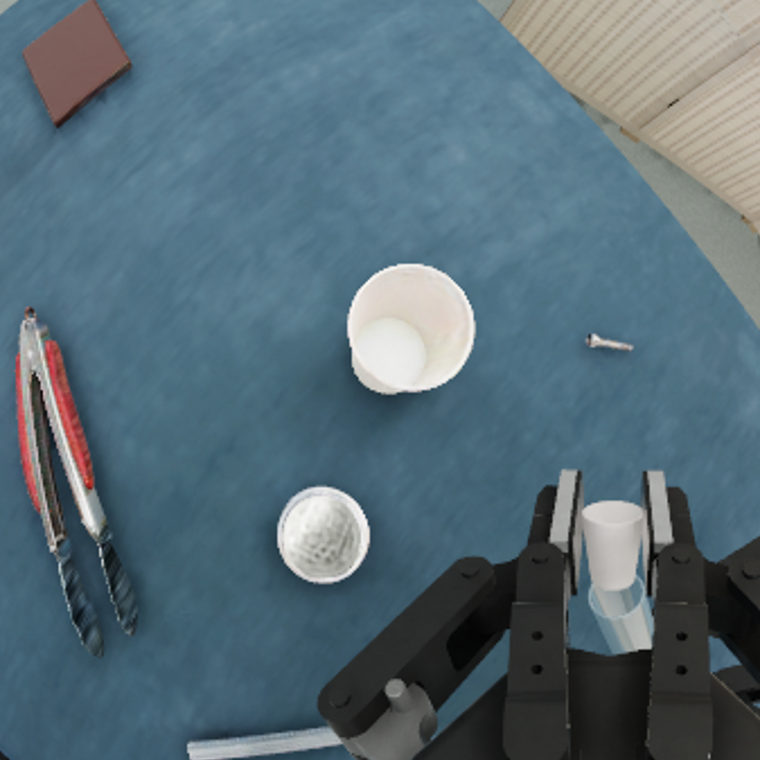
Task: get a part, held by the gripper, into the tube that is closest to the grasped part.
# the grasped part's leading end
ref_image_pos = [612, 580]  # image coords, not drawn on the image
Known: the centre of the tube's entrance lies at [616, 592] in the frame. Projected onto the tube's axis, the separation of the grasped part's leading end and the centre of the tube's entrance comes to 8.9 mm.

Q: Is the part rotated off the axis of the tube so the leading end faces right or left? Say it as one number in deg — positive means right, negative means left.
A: -17

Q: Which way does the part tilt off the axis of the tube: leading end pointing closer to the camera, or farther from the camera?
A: Closer
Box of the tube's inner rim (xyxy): [590, 571, 641, 615]
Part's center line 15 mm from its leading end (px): [613, 541]
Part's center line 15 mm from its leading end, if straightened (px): [604, 557]
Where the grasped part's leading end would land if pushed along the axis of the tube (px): [617, 592]
